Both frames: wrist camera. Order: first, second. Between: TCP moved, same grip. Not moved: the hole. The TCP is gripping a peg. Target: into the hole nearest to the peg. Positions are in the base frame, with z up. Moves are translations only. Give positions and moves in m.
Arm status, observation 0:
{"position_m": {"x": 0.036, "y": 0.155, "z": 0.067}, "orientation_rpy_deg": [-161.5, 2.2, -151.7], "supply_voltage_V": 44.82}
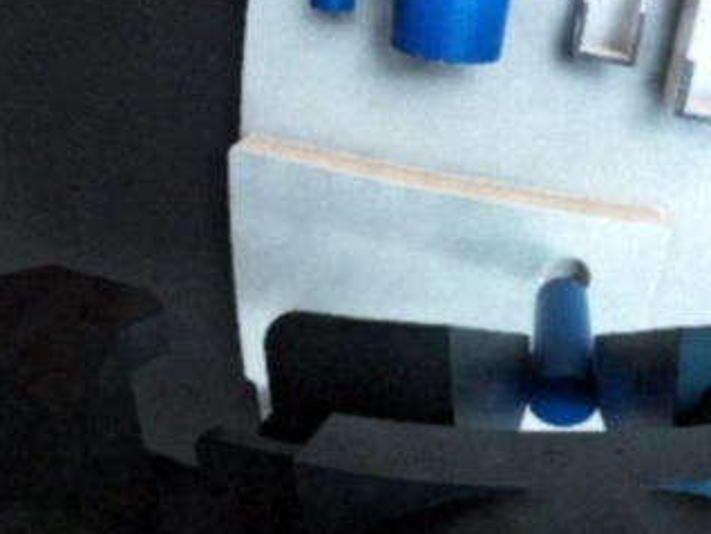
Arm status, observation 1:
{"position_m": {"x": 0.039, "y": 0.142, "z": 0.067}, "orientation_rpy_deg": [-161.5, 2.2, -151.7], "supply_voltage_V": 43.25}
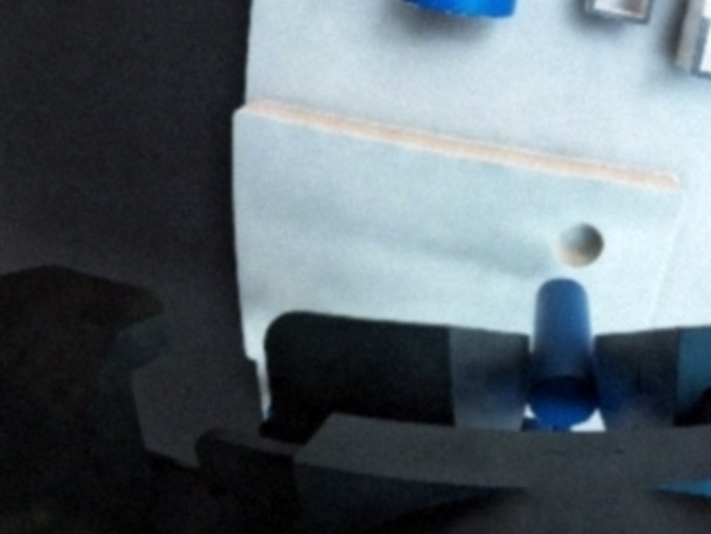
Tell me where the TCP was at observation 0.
{"x": 0.036, "y": 0.155, "z": 0.067}
